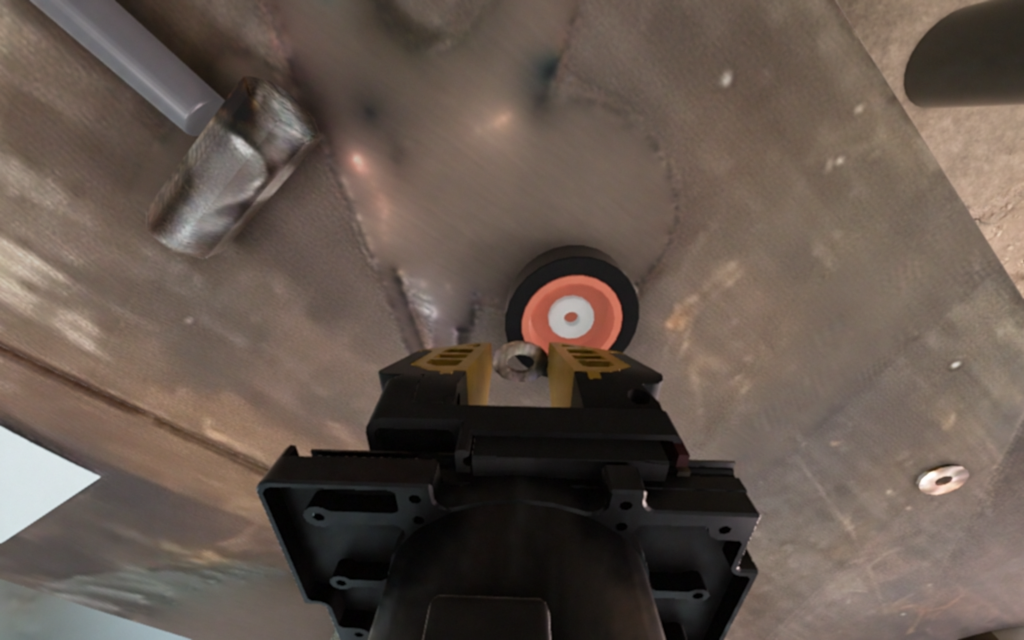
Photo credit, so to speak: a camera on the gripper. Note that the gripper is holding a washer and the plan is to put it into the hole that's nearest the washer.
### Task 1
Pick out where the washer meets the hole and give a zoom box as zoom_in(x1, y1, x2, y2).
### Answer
zoom_in(370, 190, 700, 520)
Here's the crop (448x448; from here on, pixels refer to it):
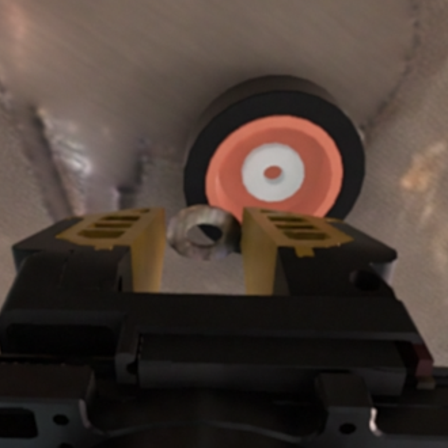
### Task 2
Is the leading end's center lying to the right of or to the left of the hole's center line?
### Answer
Left
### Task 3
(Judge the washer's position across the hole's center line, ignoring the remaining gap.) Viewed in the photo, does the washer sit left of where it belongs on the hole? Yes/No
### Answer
Yes
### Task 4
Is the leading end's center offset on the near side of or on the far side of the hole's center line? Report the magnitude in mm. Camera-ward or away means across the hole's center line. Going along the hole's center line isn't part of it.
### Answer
5 mm to the far side
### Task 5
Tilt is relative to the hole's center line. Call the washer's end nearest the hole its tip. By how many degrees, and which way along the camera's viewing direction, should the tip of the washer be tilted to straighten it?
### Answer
12° away from the camera
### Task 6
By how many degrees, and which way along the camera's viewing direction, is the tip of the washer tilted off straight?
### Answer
12° toward the camera
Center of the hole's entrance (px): [274, 182]
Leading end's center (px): [204, 232]
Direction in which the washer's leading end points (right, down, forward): [0.03, -0.65, 0.76]
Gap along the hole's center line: 21 mm
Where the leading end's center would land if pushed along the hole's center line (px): [205, 200]
